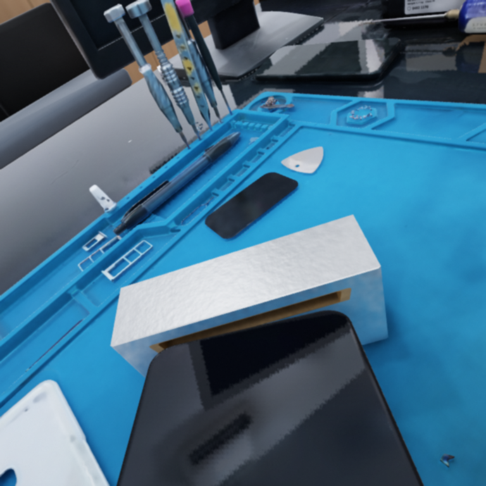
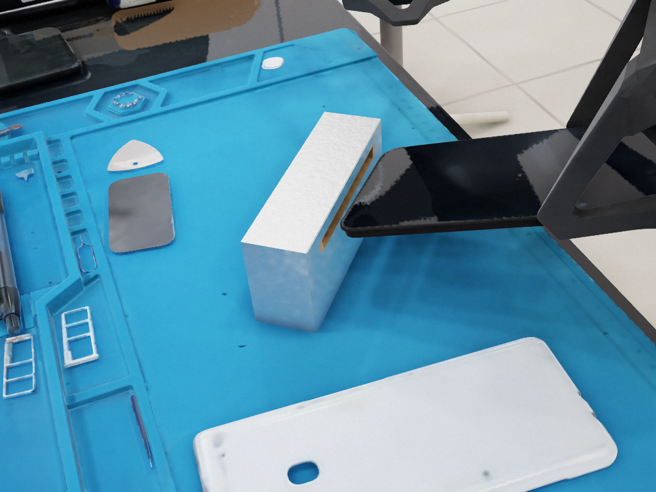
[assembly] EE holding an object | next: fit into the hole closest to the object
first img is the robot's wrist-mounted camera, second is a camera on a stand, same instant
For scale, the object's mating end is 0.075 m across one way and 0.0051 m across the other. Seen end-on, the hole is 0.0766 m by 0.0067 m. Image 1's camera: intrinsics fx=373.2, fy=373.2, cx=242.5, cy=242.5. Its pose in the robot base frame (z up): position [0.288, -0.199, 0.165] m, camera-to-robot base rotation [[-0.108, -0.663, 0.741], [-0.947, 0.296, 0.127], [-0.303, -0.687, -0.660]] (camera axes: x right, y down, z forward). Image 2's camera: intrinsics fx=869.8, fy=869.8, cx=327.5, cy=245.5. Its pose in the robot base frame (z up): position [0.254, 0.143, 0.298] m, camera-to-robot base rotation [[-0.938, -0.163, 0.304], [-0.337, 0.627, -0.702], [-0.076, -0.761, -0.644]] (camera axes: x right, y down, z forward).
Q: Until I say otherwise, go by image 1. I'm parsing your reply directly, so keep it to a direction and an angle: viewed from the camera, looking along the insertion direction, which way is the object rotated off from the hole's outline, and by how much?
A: clockwise 4°

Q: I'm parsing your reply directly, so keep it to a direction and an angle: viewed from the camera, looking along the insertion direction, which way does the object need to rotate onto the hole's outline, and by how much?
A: counterclockwise 4°

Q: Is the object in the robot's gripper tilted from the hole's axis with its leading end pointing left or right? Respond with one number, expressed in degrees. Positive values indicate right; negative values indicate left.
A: 4

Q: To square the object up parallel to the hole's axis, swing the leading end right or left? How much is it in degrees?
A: Left, 4°

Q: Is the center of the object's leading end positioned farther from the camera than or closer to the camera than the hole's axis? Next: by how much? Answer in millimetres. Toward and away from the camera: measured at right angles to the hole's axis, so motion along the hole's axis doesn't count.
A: Closer, 3.7 mm

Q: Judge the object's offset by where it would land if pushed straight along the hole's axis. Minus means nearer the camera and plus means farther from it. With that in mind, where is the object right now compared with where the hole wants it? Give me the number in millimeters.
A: -3.7 mm

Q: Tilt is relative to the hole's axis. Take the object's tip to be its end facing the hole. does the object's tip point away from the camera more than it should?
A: yes

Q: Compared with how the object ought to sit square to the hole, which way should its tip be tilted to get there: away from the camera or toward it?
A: Toward it
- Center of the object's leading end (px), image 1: (248, 331)
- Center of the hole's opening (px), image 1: (248, 322)
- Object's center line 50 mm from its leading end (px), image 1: (254, 459)
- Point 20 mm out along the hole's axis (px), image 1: (255, 368)
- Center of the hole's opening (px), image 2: (349, 195)
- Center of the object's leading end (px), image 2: (362, 191)
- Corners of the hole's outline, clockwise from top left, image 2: (372, 146), (373, 157), (323, 249), (322, 238)
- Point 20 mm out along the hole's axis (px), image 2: (388, 201)
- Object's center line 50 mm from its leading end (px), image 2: (461, 183)
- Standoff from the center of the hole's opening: 6.7 mm
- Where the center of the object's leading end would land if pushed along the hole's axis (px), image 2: (349, 189)
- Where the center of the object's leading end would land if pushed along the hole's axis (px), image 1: (246, 317)

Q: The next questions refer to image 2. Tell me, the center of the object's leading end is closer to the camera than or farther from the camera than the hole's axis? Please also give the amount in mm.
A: Closer, 2.0 mm

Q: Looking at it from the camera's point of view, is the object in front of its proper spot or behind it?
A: front

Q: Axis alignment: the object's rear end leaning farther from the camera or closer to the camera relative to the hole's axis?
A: Closer
